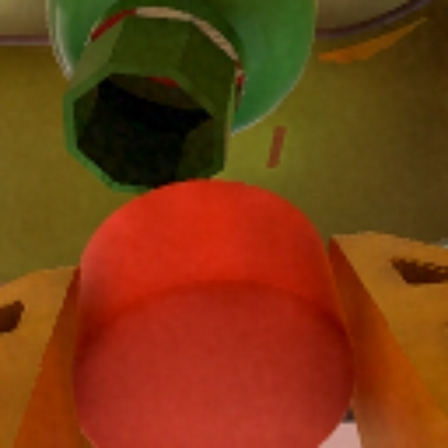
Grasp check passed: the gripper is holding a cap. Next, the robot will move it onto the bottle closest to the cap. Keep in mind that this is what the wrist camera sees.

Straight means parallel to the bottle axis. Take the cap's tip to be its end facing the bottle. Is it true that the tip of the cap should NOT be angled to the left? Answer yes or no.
yes

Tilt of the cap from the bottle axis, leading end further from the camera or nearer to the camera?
further

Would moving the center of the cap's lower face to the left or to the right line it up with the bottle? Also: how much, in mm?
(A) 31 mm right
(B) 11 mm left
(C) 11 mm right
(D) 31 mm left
B

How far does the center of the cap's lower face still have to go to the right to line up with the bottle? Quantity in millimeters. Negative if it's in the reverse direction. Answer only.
-11

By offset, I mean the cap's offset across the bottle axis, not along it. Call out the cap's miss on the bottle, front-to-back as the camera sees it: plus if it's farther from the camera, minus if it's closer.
+3 mm
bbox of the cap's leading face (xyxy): [78, 176, 327, 370]
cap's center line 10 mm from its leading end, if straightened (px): [189, 360]
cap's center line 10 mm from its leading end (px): [211, 354]
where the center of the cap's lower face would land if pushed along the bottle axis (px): [222, 172]
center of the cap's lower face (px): [203, 279]
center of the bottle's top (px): [142, 134]
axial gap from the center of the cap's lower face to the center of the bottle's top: 17 mm
